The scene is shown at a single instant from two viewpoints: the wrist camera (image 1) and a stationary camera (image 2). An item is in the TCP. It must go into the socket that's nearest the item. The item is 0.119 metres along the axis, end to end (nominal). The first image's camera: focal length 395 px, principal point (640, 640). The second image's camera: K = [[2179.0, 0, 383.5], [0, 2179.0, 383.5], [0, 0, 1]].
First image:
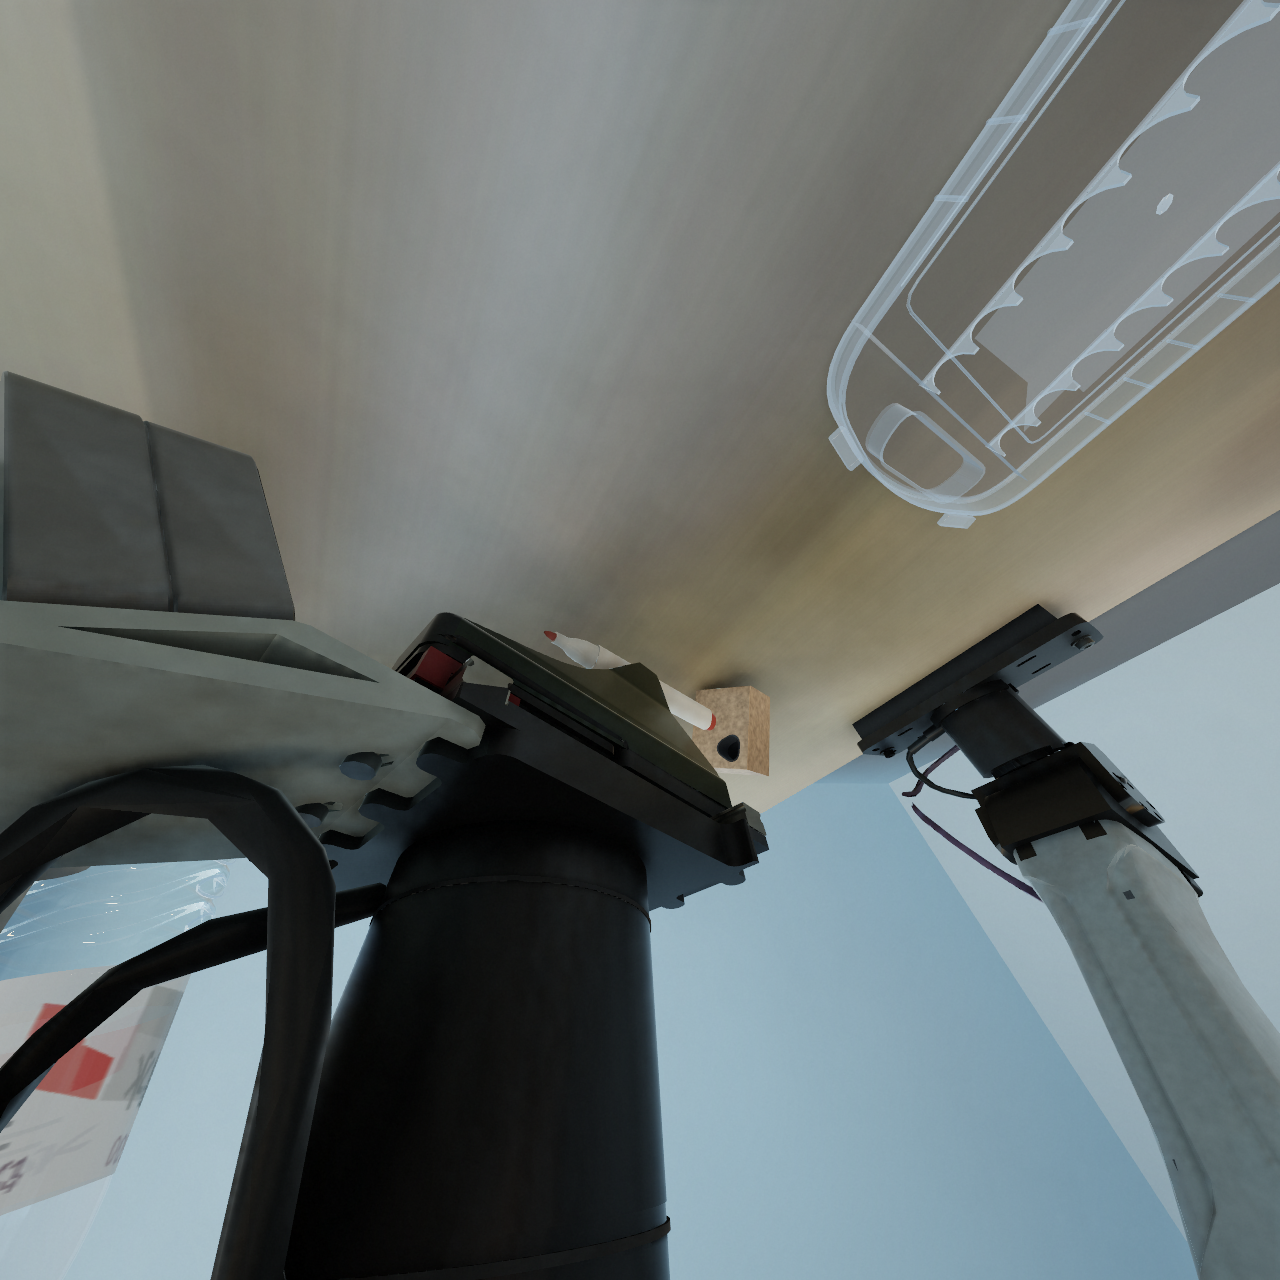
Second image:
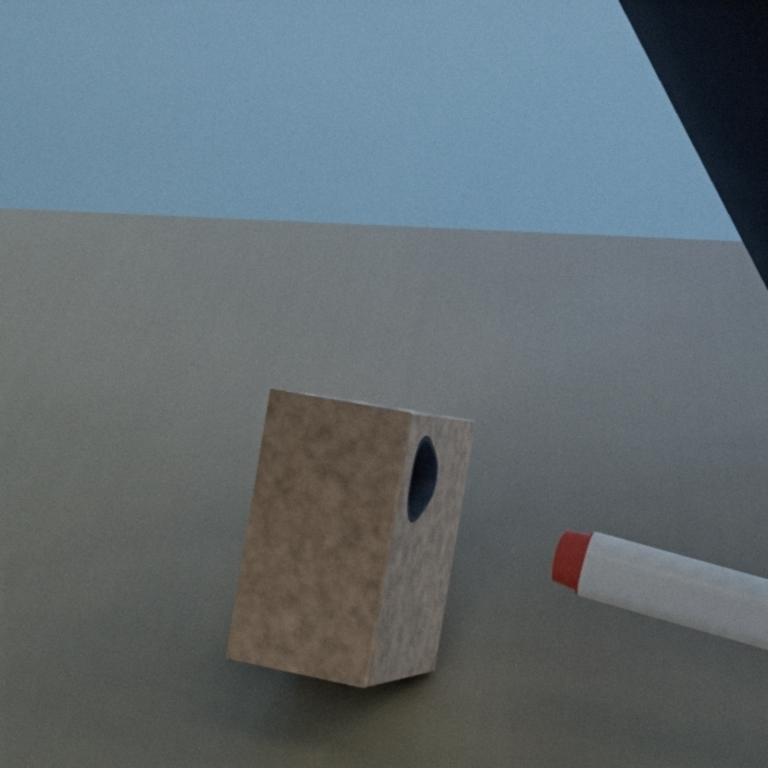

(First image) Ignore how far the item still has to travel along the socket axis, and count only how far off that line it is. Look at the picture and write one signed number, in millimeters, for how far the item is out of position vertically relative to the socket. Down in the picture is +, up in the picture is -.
-10 mm

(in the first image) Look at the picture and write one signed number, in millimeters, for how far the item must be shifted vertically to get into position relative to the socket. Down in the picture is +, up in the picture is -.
+10 mm

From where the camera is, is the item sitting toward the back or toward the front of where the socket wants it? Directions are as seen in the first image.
front

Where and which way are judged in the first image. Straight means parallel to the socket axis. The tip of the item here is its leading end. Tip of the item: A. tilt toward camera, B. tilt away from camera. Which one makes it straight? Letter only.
B

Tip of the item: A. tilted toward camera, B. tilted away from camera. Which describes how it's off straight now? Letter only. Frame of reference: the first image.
A

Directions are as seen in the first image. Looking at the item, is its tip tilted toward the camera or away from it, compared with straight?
toward

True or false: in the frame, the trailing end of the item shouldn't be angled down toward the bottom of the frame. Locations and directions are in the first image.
False

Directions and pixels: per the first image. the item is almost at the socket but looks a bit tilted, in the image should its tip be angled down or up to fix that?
its tip should be angled up.

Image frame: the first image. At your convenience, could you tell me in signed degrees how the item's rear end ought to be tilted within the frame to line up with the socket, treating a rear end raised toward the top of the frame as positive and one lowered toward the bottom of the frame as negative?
-4°
